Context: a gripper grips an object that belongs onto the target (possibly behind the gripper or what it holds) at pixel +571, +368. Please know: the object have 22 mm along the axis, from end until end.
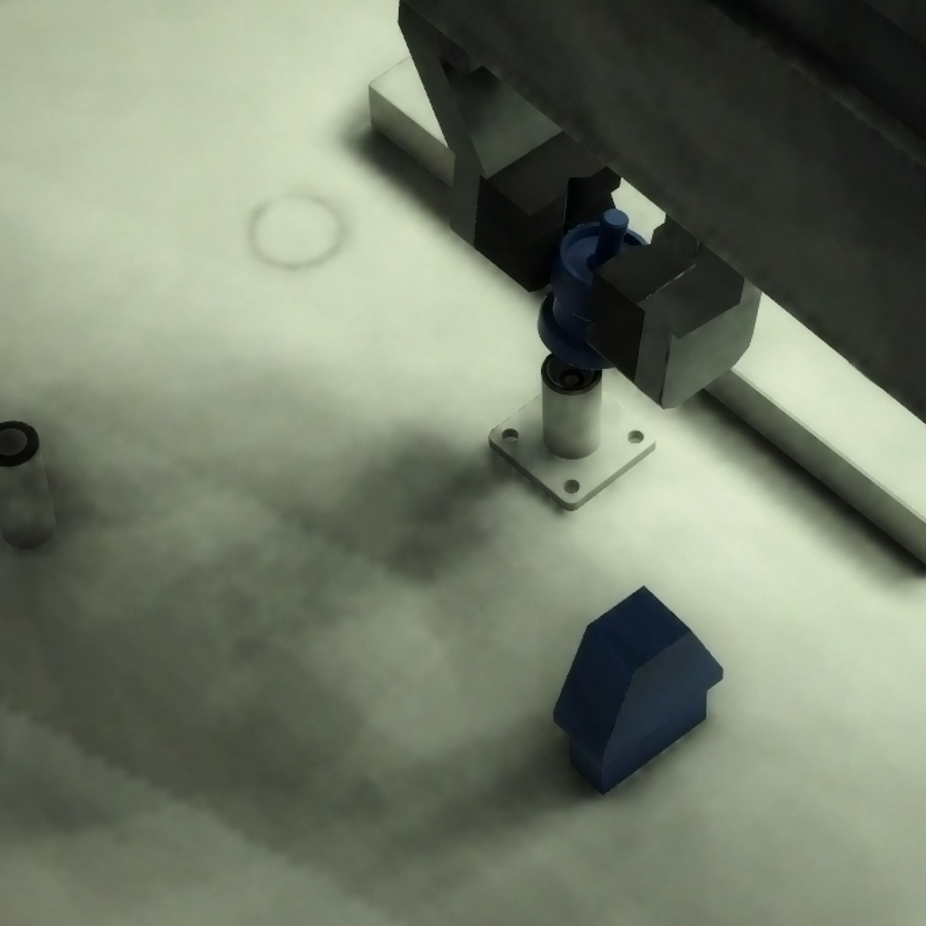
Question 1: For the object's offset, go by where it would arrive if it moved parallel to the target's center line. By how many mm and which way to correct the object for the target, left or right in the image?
3 mm left

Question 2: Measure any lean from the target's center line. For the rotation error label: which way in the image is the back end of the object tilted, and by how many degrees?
Right, 9°

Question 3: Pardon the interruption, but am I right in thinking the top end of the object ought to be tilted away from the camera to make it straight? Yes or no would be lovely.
No

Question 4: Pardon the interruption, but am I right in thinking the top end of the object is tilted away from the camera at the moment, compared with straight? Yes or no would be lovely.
Yes

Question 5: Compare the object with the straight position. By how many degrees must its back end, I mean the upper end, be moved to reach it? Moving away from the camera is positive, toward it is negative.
-4°

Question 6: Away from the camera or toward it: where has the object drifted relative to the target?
Away from it

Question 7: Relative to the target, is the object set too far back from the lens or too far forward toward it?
Too far back from the lens, 5 mm.
